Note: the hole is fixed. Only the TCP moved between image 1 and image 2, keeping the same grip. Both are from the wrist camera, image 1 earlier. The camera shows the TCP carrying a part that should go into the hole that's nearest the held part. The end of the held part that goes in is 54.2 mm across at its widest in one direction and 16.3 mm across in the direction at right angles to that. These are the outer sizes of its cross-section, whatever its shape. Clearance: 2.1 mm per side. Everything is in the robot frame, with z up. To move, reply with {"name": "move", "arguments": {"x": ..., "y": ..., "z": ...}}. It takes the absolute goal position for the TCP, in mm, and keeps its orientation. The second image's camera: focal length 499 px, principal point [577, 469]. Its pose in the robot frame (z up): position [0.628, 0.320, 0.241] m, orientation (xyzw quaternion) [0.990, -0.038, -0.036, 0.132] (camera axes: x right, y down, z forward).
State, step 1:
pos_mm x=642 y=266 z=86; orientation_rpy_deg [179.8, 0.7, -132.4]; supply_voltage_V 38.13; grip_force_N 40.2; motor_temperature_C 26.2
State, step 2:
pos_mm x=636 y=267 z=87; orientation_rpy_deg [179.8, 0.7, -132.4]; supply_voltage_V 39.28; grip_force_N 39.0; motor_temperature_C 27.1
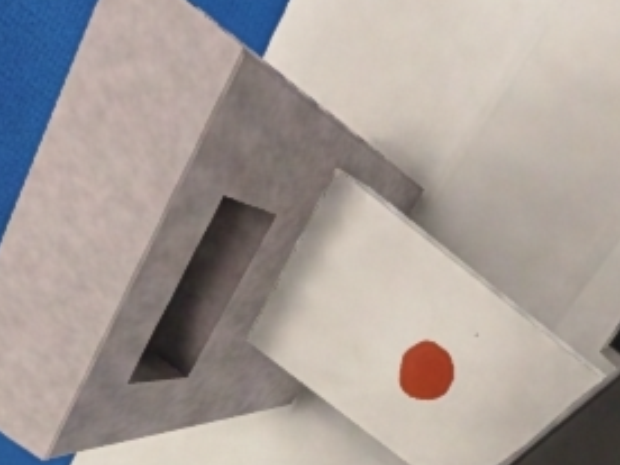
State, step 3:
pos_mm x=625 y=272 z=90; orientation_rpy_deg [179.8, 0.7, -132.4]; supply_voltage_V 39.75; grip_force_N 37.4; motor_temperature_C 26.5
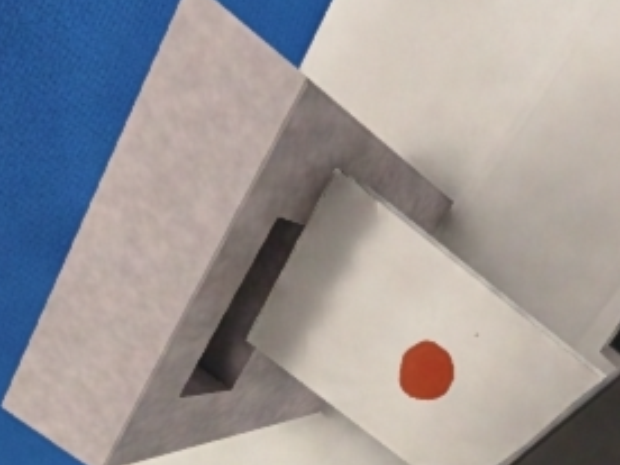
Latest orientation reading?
[179.8, 0.7, -132.4]
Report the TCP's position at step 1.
x=642 y=266 z=86
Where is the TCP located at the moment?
x=625 y=272 z=90
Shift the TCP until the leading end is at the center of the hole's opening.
{"name": "move", "arguments": {"x": 610, "y": 259, "z": 97}}
